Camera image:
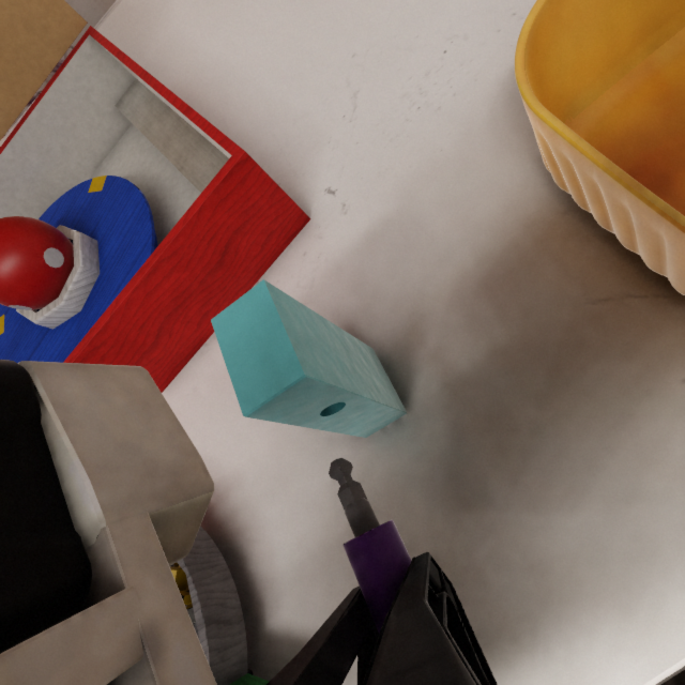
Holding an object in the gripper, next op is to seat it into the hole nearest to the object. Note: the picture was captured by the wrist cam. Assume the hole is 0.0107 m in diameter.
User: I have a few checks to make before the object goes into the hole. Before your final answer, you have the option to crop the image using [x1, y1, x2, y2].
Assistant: [210, 360, 420, 570]
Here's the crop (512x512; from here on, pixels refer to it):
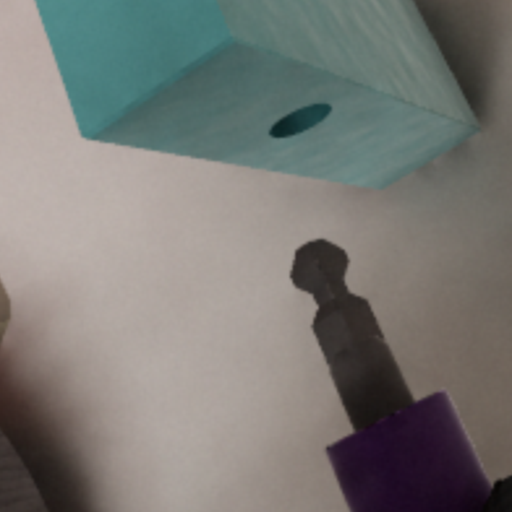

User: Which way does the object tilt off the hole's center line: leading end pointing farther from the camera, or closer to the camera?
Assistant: closer

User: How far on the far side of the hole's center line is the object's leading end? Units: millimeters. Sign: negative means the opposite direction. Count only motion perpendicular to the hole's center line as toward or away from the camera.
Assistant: -8.4

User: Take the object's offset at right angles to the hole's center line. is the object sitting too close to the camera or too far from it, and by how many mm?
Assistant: too close to the camera, 8.4 mm
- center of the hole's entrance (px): (300, 120)
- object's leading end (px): (308, 243)
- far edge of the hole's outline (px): (304, 131)
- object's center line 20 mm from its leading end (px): (369, 380)
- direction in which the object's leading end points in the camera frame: [-0.41, -0.82, 0.39]
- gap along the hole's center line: 20.2 mm
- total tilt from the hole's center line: 3 degrees
